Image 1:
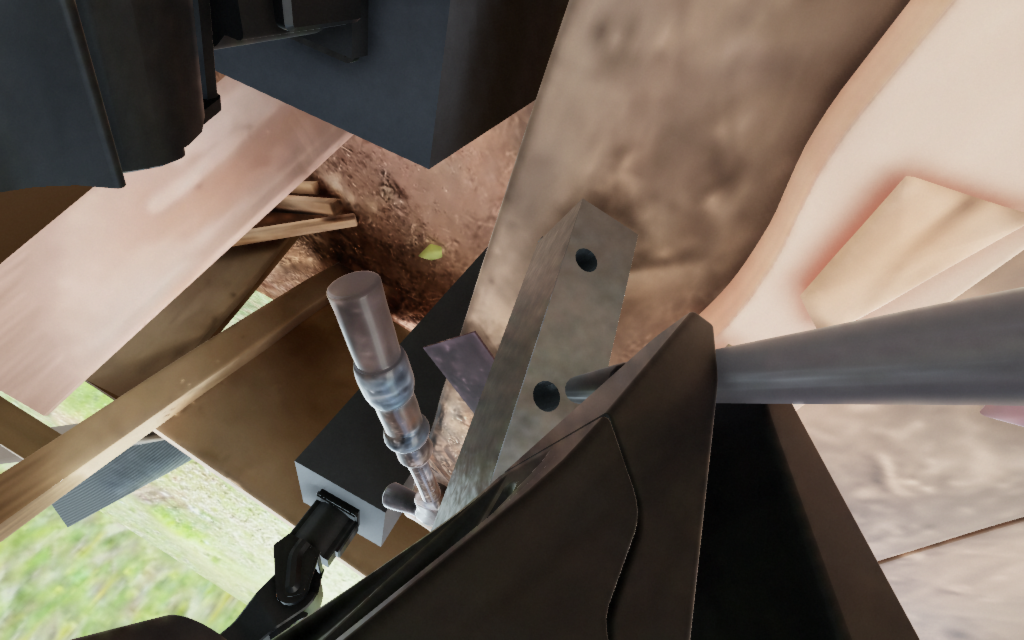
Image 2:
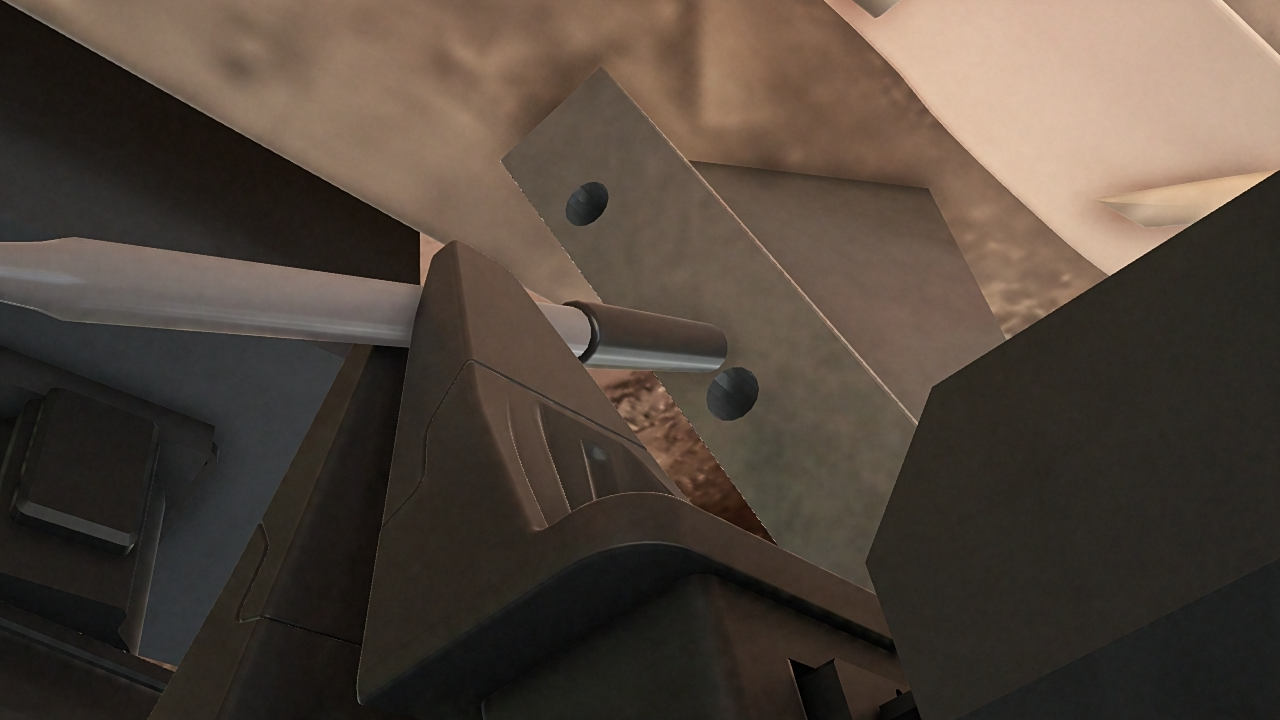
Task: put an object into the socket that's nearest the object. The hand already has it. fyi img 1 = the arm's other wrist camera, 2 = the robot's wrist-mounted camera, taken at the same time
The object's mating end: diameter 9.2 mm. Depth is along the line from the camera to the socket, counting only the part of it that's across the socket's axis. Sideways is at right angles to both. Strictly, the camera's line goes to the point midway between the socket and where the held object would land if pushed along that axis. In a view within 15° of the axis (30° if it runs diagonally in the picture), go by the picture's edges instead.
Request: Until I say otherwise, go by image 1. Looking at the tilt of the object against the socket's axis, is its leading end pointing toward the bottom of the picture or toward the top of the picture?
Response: up
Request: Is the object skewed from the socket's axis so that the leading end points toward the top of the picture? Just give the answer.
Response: yes
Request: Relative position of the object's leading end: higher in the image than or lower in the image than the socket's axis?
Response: lower
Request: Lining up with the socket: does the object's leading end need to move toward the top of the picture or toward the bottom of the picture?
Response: up
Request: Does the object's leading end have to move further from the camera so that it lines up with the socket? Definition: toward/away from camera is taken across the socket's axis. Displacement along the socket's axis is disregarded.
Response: no
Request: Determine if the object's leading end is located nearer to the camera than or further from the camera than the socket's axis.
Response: further
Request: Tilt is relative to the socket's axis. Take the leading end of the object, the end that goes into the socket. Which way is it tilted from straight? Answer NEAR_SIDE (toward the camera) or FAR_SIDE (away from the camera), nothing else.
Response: FAR_SIDE
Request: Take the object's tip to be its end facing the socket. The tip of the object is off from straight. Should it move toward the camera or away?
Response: toward
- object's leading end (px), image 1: (576, 389)
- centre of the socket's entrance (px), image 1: (546, 396)
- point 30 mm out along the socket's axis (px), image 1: (600, 377)
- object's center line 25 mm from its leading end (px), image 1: (603, 387)
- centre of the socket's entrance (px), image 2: (732, 393)
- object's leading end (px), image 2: (709, 348)
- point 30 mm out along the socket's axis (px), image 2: (651, 324)
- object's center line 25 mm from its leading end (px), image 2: (635, 340)
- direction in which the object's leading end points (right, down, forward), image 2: [0.51, 0.04, 0.86]
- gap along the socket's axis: 13 mm
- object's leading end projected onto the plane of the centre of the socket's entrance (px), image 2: (742, 377)
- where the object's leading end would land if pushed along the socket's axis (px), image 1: (555, 396)
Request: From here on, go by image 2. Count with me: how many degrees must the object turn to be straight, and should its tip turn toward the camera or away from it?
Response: 13 degrees, toward the camera.
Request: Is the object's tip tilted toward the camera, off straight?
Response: No.
